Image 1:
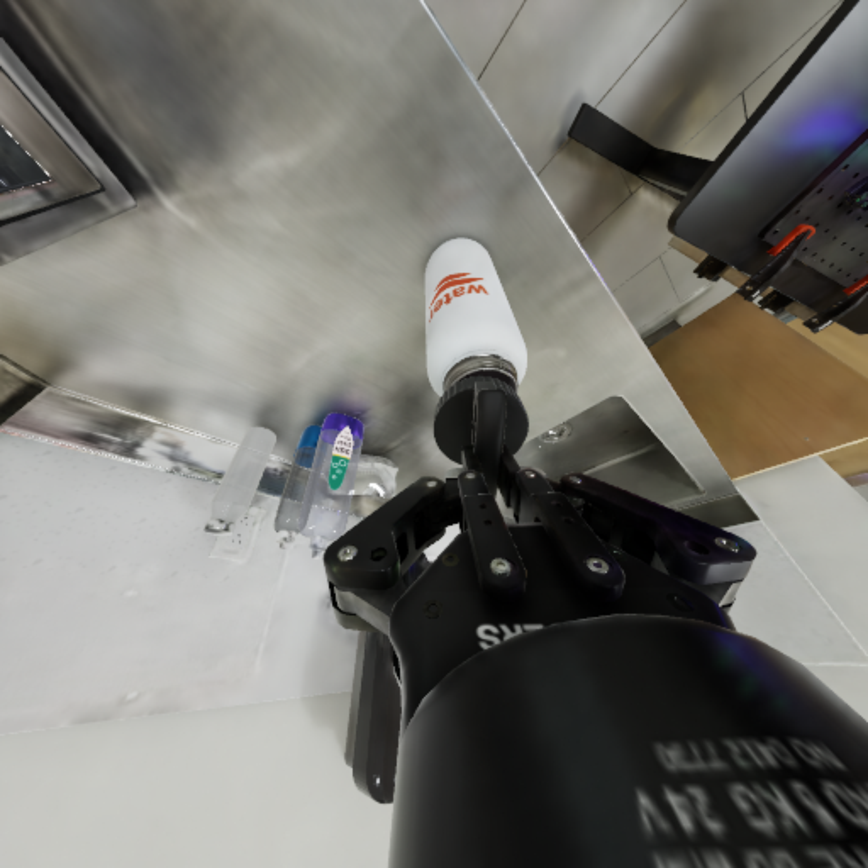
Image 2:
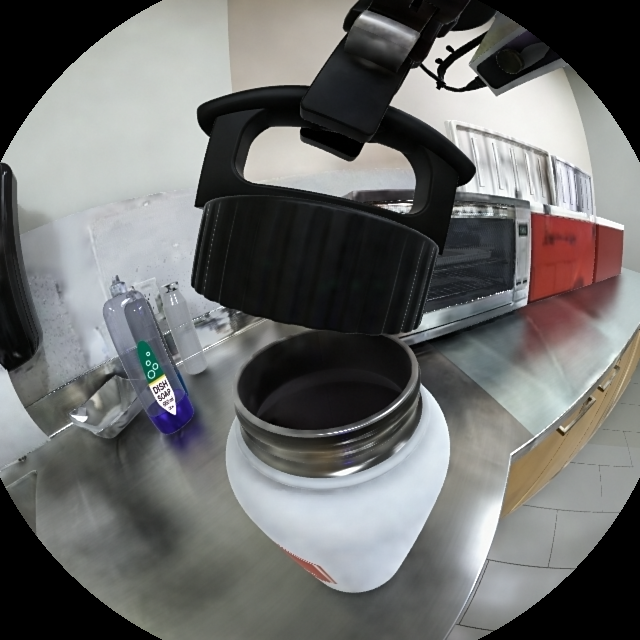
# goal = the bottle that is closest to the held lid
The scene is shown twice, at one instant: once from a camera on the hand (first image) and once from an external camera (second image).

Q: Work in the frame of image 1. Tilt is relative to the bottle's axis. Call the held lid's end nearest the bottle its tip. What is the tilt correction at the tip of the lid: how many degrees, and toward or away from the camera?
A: 21° toward the camera
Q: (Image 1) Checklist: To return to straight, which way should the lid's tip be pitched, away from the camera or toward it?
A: The tip should be pitched 21° toward the camera.
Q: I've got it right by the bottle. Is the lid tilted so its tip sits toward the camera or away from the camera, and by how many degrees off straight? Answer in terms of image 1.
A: Tip away from the camera, 21°
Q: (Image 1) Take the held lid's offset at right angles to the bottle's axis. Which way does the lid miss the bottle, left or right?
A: left
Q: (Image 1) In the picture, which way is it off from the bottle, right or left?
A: left
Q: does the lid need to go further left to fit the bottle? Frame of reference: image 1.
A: no
